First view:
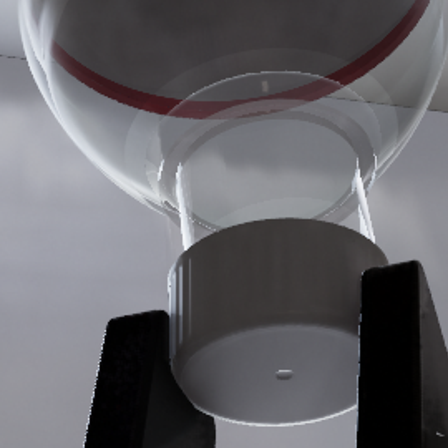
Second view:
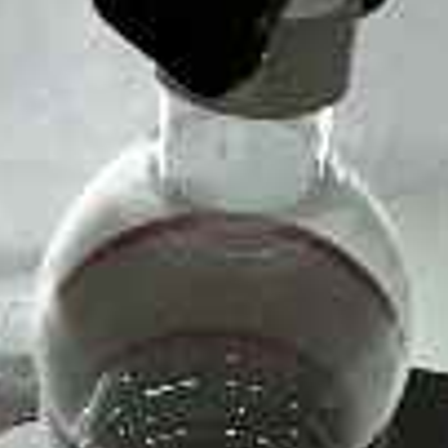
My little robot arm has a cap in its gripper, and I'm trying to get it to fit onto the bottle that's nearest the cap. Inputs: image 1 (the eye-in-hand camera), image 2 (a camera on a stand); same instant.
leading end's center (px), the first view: [279, 281]
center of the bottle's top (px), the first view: [269, 182]
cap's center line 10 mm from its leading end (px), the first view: [283, 354]
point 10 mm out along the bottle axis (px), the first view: [278, 242]
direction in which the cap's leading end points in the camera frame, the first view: [-0.10, -0.73, 0.67]
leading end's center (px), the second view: [251, 66]
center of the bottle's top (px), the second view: [242, 156]
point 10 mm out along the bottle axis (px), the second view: [248, 102]
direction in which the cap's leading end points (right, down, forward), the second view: [-0.16, 0.81, 0.57]
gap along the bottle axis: 15.6 mm
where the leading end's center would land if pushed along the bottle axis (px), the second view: [242, 152]
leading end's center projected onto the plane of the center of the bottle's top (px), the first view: [265, 186]

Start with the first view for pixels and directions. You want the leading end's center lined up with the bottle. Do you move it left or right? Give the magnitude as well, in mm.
right, 0.6 mm

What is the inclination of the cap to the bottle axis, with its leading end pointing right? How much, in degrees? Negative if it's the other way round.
+5

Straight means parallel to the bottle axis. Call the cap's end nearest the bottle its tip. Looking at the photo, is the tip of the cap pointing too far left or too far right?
It's pointing too far right.

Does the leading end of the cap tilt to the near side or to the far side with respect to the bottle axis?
near side

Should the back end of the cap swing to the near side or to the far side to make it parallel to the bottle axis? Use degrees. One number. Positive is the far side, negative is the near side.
-4

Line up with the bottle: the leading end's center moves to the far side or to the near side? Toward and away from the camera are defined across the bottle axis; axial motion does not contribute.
near side

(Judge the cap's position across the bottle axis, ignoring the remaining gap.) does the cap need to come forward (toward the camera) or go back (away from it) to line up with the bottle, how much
forward, 0.6 mm
